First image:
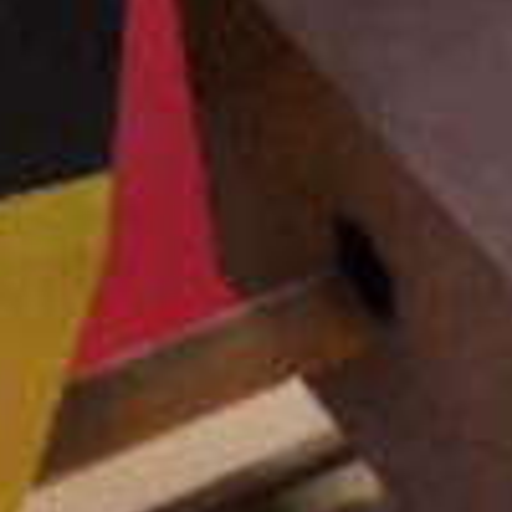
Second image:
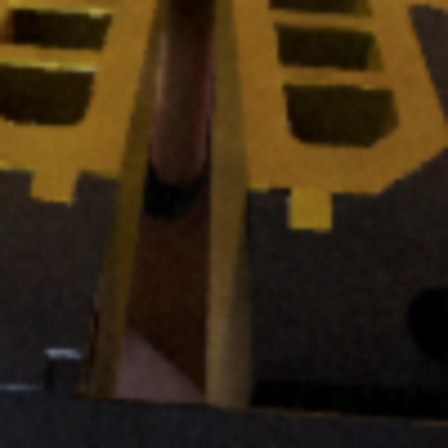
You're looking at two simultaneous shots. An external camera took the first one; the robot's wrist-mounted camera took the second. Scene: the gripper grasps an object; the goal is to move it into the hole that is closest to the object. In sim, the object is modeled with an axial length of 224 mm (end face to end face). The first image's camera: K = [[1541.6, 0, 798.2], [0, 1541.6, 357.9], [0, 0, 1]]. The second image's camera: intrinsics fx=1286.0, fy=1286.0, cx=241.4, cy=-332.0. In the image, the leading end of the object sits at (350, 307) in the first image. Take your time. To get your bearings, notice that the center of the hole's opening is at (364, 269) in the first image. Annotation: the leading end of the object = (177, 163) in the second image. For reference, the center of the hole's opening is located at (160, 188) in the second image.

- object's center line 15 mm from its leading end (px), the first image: (189, 375)
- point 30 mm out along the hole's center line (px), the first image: (18, 411)
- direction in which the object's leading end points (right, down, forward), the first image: [0.74, -0.40, 0.54]
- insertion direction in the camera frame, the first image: [0.75, -0.40, 0.53]
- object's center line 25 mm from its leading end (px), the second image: (188, 45)
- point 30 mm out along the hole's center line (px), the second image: (176, 45)
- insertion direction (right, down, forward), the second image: [-0.10, 0.85, 0.52]
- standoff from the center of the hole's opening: 1.7 mm
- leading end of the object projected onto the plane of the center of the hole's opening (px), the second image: (176, 171)
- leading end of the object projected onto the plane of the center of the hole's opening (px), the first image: (367, 300)
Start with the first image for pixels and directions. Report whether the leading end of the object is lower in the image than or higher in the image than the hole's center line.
lower
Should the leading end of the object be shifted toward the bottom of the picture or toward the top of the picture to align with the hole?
up
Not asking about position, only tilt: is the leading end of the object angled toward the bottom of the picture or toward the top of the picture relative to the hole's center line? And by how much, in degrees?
0°
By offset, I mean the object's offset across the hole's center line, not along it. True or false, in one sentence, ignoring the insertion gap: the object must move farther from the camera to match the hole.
False, it must not move farther from the camera.
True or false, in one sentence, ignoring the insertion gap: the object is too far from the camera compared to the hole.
True, it is too far from the camera.
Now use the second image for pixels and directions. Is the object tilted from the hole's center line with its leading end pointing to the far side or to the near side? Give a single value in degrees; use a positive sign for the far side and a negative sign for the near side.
0
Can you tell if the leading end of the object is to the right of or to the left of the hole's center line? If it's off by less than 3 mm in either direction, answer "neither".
neither
